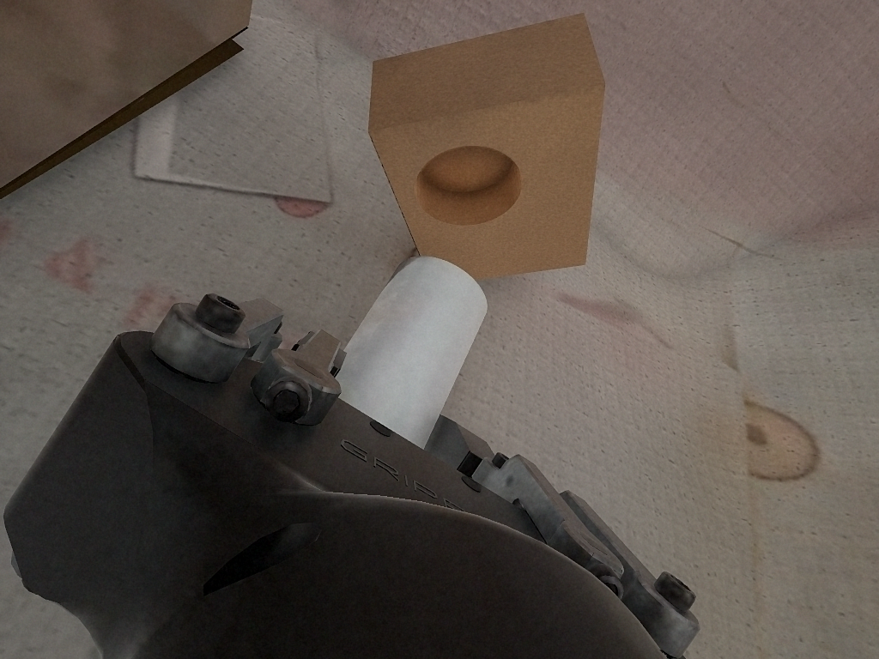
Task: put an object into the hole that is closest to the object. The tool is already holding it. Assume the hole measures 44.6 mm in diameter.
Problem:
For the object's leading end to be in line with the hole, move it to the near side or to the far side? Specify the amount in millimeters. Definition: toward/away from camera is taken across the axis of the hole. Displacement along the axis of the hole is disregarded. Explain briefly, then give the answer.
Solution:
Leading end at [440, 293], hole at [468, 189]
Gap along the axis ≈ 37.4 mm
Pushed straight in, it lands at [438, 224]
Its miss has a component of 33.2 px to the far side
Scale that way ≈ 1.6 px/mm
Offset = 33.2 / 1.6 = 20.8 mm
=> 20.8 mm to the near side

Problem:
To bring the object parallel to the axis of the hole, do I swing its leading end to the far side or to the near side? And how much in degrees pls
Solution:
9° to the near side

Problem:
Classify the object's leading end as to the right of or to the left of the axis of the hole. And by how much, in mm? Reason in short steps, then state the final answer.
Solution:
Leading end at [440, 293], hole at [468, 189]
Gap along the axis ≈ 37.4 mm
Pushed straight in, it lands at [438, 224]
Its miss has a component of 31.6 px left
Scale that way ≈ 2.28 px/mm
Offset = 31.6 / 2.28 = 13.9 mm
=> 13.9 mm left

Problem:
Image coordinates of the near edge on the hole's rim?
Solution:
[468, 145]

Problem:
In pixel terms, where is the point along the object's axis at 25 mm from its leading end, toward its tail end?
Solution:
[415, 338]

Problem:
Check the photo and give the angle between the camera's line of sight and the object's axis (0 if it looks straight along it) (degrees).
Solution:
54

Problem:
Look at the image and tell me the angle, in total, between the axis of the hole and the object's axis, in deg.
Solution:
25
